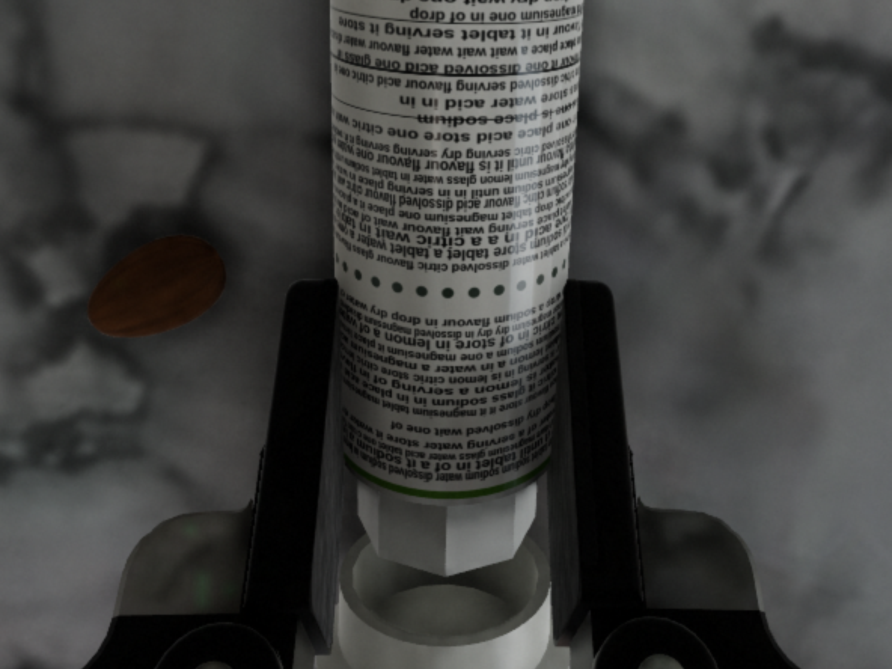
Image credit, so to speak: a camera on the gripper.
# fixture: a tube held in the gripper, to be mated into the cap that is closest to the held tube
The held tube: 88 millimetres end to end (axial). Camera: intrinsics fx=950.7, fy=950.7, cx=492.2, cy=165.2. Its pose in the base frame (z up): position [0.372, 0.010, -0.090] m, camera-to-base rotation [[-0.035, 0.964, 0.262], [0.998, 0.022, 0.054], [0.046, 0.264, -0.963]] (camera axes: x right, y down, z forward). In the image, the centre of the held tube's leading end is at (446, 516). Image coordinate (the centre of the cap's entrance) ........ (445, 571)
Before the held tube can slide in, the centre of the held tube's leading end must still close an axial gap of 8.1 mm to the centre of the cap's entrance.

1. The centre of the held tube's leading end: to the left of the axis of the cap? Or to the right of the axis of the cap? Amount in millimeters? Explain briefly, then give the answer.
Leading end at (446, 516), cap at (445, 571)
Gap along the axis ≈ 8.1 mm
Pushed straight in, it lands at (445, 568)
Its miss has a component of 0.3 px left
Scale that way ≈ 7.34 px/mm
Offset = 0.3 / 7.34 = 0.0 mm
Final answer: 0.0 mm

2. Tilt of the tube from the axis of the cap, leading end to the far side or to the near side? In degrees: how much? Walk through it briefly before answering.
Leading end at (446, 516)
50 mm back along its center line: (454, 159)
If it were straight, that would be at (456, 153)
The difference has a component of 5.1 px to the near side
At about 1.8 px/mm, that's 5.1 / 1.8 = 2.8 mm
Its tail end leans asin(2.8 / 50) = 3° that way, so its leading end points to the far side
Final answer: 3° to the far side

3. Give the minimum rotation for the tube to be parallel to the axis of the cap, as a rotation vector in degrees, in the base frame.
[0, -3, 0]

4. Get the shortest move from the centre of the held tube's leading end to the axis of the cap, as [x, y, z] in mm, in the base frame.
[0.0, 0.0, 0.5]

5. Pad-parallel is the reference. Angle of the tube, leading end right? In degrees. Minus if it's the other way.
+1

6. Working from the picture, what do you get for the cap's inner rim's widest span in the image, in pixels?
183

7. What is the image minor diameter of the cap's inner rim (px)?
119

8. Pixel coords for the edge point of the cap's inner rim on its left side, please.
(352, 570)

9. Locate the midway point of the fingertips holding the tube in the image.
(451, 311)

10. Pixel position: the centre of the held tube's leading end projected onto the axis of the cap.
(447, 518)
